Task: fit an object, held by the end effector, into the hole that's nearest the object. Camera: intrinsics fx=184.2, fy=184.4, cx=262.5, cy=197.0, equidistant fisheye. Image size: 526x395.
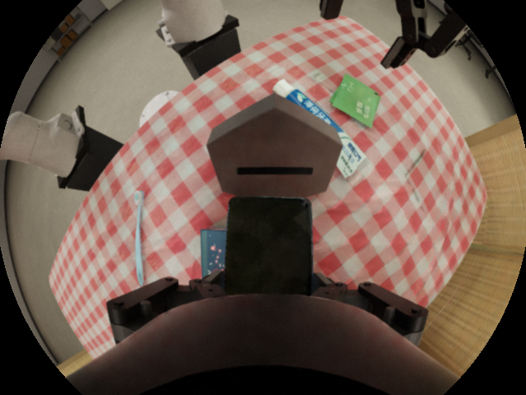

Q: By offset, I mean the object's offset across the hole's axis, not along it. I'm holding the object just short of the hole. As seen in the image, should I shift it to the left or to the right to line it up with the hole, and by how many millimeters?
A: To the right, 5.0 mm
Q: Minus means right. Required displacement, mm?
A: -5.0 mm
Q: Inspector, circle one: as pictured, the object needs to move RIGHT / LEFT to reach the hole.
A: Right
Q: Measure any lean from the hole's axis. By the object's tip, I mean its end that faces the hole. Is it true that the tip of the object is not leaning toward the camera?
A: No
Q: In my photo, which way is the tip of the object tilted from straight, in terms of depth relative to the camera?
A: Toward the camera
